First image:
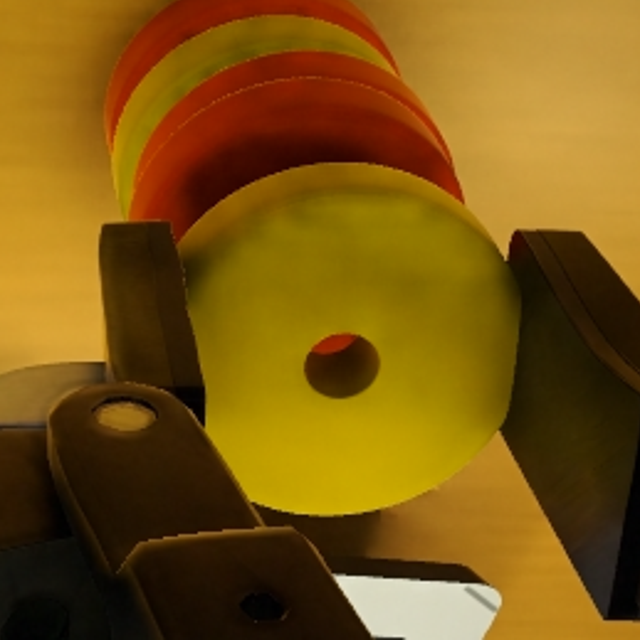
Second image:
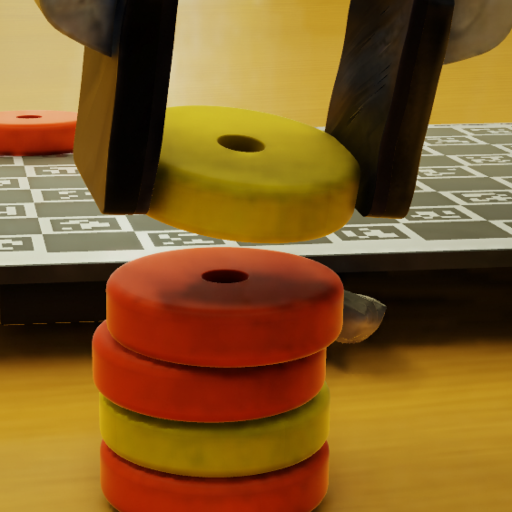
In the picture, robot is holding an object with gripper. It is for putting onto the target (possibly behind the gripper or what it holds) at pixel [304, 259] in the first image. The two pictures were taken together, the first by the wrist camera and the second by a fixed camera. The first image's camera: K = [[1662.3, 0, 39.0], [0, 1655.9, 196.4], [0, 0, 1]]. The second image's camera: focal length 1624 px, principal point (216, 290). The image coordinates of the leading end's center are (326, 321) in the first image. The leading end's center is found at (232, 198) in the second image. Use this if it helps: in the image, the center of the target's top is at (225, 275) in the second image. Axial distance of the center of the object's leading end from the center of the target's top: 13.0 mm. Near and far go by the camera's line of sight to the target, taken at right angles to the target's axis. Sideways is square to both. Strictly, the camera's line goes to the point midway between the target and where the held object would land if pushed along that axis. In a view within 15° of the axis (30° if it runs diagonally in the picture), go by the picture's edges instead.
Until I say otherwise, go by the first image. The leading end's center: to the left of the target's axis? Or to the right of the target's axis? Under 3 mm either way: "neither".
neither
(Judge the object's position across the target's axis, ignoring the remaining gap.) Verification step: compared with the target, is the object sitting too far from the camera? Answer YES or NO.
NO
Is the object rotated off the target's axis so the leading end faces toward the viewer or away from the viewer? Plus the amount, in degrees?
Away, 10°
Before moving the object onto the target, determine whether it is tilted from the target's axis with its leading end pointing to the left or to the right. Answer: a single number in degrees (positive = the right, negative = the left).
1
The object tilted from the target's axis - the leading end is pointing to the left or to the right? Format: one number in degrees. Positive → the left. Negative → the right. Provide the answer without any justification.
-1
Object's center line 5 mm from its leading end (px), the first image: (334, 345)
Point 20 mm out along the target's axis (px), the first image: (348, 373)
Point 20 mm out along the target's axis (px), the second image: (226, 153)
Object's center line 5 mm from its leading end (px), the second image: (237, 168)
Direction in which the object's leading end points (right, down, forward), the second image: [-0.14, 0.90, 0.41]
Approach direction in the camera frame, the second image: [-0.01, 0.96, 0.30]
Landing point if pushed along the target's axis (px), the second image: (232, 277)
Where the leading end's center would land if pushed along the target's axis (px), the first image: (299, 249)
